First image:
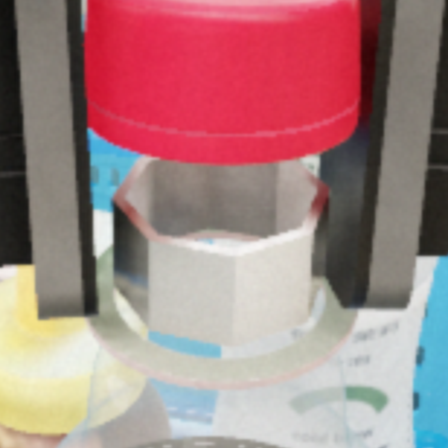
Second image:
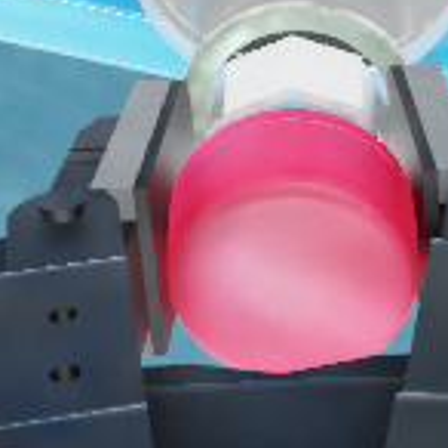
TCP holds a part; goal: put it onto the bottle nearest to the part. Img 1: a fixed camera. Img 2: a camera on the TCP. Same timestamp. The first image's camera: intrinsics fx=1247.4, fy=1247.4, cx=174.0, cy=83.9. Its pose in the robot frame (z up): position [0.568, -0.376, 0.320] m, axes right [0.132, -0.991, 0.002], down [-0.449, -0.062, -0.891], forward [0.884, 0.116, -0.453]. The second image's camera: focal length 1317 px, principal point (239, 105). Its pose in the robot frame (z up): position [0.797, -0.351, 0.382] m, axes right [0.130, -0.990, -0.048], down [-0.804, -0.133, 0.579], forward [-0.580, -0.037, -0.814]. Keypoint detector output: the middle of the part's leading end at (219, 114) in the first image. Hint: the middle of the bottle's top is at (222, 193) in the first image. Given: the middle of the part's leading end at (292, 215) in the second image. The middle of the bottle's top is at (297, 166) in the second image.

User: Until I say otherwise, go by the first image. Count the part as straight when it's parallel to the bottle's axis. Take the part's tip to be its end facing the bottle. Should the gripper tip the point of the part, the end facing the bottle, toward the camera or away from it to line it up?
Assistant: Away from it
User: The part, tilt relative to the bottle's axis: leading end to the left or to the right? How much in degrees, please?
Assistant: Left, 0.4°
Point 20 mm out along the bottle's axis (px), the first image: (225, 35)
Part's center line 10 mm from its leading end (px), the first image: (221, 28)
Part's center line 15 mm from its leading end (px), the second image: (292, 284)
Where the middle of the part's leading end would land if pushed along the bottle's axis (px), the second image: (293, 165)
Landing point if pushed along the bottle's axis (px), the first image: (217, 192)
